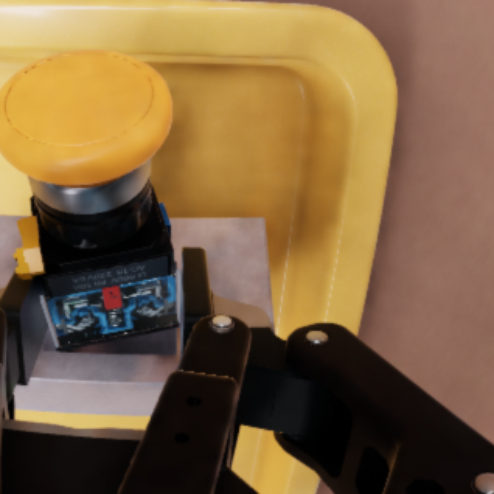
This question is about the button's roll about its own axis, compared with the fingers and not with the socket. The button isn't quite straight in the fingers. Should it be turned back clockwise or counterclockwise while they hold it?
It should be turned back clockwise, 15.3 degrees.

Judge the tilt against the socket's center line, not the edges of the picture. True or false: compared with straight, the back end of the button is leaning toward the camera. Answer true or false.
false

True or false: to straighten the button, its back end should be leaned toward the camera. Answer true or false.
true

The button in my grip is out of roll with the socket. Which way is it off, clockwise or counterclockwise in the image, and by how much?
Counterclockwise, by 14.3°.

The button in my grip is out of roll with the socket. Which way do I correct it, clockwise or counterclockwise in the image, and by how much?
Clockwise, by 14.3°.
